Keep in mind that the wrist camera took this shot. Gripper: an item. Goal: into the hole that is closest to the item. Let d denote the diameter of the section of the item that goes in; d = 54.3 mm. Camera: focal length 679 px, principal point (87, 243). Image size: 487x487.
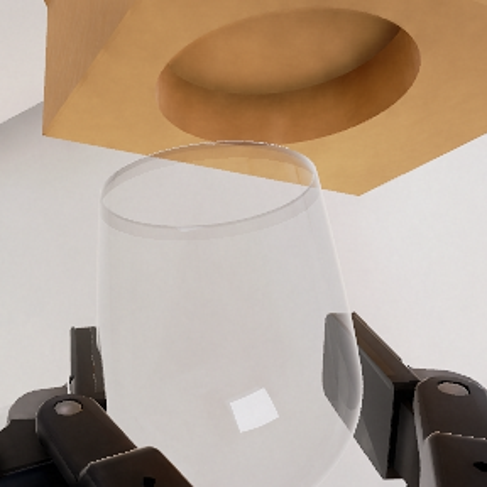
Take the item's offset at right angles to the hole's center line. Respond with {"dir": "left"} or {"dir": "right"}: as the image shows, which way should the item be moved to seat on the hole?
{"dir": "right"}
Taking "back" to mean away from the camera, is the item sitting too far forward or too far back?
too far back
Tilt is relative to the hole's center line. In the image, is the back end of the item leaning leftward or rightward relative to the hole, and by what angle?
Rightward, 3°
